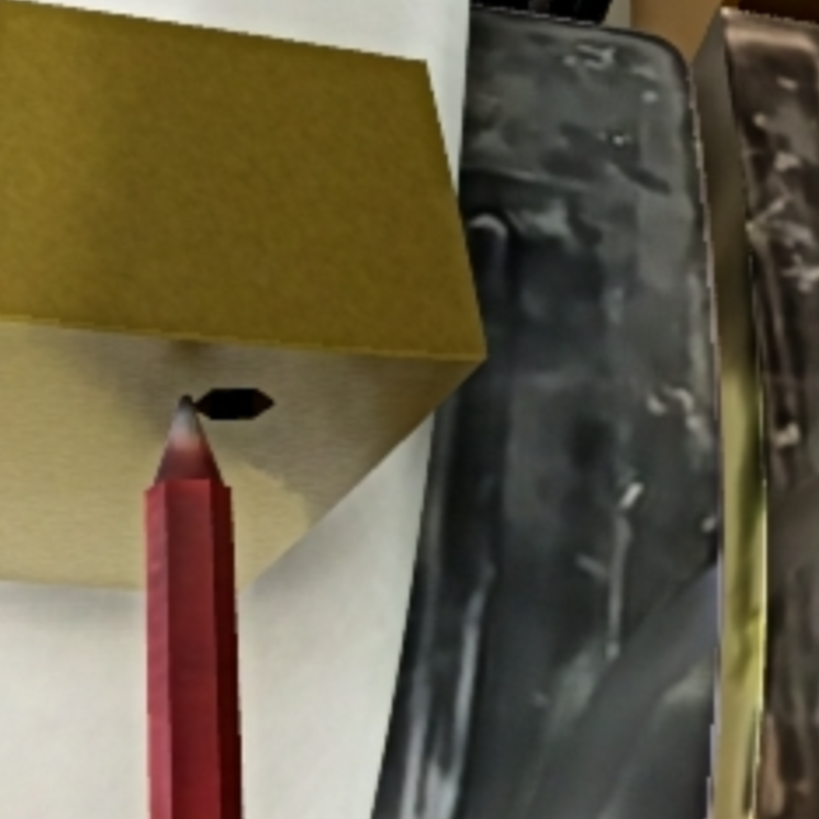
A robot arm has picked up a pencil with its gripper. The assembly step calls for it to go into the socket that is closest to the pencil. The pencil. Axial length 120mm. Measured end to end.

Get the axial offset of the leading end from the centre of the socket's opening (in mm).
1.5
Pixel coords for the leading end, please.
[185, 393]
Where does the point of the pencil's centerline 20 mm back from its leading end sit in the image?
[190, 589]
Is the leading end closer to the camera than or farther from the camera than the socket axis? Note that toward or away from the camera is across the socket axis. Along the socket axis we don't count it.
Closer
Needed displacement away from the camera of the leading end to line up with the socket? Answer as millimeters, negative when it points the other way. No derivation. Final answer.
6.3
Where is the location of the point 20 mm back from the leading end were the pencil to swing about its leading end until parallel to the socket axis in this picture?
[190, 584]
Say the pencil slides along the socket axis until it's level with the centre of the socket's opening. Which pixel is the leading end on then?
[185, 380]
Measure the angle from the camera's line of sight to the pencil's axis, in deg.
70
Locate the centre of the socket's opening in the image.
[233, 404]
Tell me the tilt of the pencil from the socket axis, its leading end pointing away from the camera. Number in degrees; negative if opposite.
-6
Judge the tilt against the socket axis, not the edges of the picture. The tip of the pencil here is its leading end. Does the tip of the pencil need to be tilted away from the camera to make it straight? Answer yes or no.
yes
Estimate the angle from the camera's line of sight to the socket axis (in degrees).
65
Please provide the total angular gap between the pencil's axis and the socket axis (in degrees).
6
